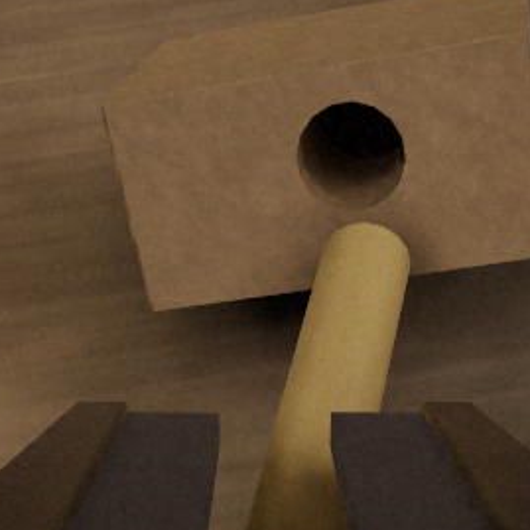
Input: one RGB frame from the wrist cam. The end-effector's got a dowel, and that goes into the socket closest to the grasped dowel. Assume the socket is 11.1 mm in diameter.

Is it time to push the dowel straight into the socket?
Not yet. Tilt the dowel's back end 19 degrees closer to the camera, pivoting on its leading end. Move the dowel 4.6 mm left and 8.8 mm closer to the camera. Then guide it straight in.
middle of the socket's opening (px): (350, 157)
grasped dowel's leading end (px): (367, 257)
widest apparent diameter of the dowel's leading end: 89 px
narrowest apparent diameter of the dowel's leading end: 71 px
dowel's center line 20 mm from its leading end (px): (335, 385)
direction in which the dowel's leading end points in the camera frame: [0.19, -0.76, 0.63]
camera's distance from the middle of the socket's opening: 15.7 cm
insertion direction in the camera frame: [0.13, -0.51, 0.85]
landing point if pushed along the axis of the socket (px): (369, 249)
